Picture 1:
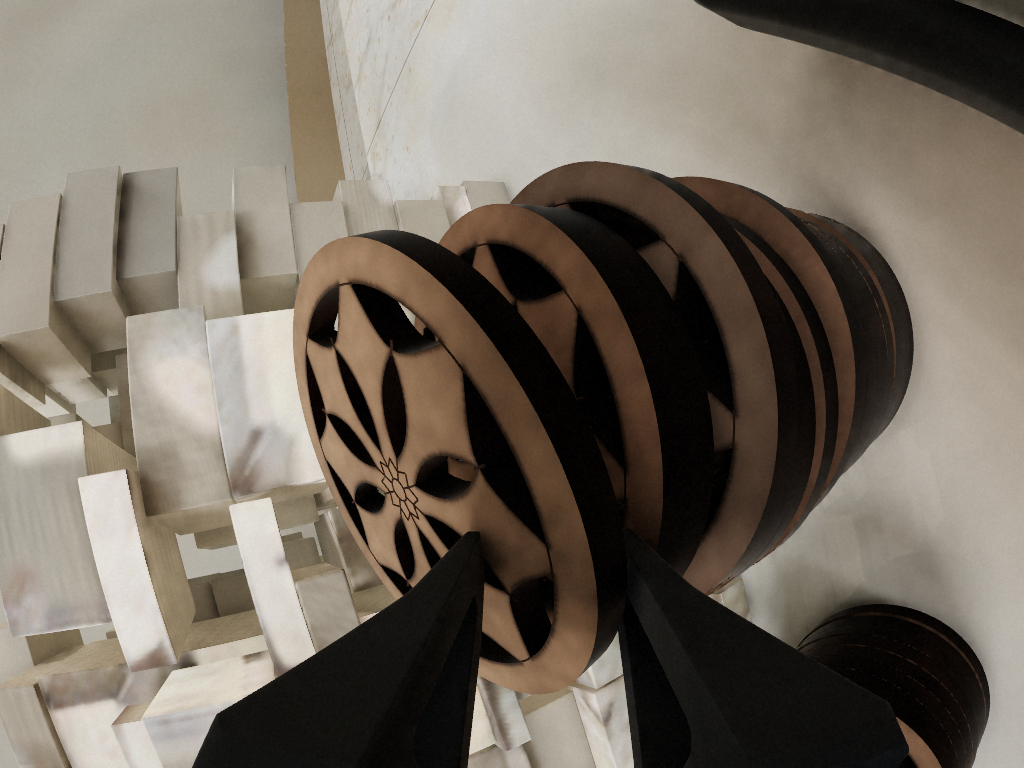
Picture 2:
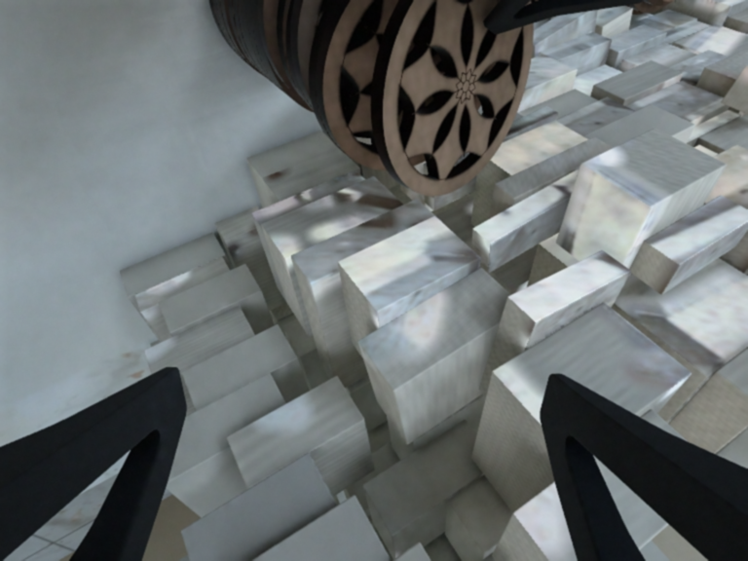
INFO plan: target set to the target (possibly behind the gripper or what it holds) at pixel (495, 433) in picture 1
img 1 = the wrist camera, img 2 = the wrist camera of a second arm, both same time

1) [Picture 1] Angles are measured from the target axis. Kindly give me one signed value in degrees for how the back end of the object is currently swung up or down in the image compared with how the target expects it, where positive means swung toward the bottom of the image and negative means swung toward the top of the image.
+12°
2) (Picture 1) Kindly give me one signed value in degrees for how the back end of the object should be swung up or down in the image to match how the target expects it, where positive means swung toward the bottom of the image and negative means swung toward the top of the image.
-12°
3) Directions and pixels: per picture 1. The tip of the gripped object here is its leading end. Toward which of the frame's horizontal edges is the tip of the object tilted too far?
Toward the top edge
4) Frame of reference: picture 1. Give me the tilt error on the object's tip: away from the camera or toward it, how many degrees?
Away from the camera, 7°
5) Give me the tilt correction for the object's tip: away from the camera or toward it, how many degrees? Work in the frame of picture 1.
Toward the camera, 7°
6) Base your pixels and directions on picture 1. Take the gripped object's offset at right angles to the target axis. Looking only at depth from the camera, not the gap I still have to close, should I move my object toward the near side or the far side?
Toward the far side.
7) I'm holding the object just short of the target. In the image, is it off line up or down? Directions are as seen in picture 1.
down
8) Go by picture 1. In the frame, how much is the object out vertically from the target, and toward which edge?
7.5 mm, toward the bottom edge
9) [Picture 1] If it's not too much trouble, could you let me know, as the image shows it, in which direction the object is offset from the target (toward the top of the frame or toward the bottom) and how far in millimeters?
Toward the bottom of the frame, 7.5 mm
